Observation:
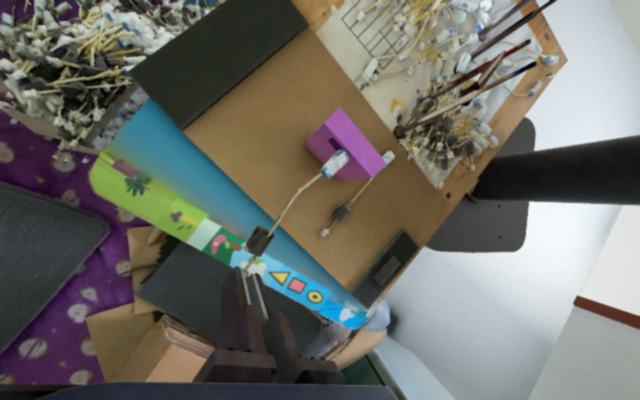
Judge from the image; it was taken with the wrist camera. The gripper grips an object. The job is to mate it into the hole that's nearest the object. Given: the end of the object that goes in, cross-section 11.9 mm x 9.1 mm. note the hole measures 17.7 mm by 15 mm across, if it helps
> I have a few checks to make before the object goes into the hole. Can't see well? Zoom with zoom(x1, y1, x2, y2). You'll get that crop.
zoom(310, 100, 410, 200)
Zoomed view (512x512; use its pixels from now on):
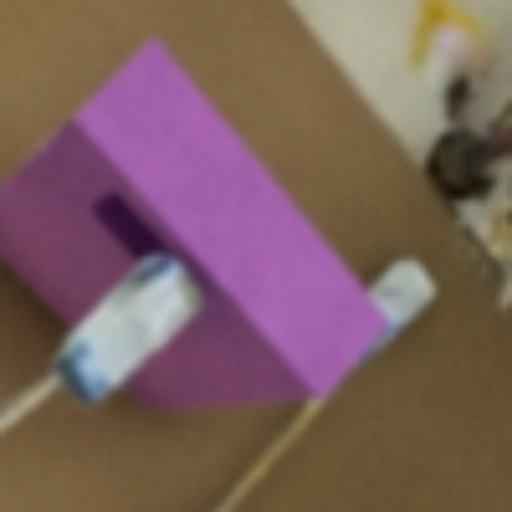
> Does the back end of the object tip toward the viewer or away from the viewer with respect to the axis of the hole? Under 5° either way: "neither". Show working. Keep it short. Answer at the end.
If it were straight, the object would be seen about 67° from end-on
It's seen about 67° from end-on
Its back end leans 67 - 67 = 0°
So: neither
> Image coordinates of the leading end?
[176, 276]
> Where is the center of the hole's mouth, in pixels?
[133, 234]
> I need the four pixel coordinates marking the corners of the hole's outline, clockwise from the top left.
[87, 207], [115, 189], [181, 263], [149, 275]
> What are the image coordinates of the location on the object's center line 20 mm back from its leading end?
[105, 354]
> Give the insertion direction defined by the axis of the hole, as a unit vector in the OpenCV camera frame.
[0.66, -0.73, 0.15]
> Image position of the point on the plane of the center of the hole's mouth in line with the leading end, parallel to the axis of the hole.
[183, 268]
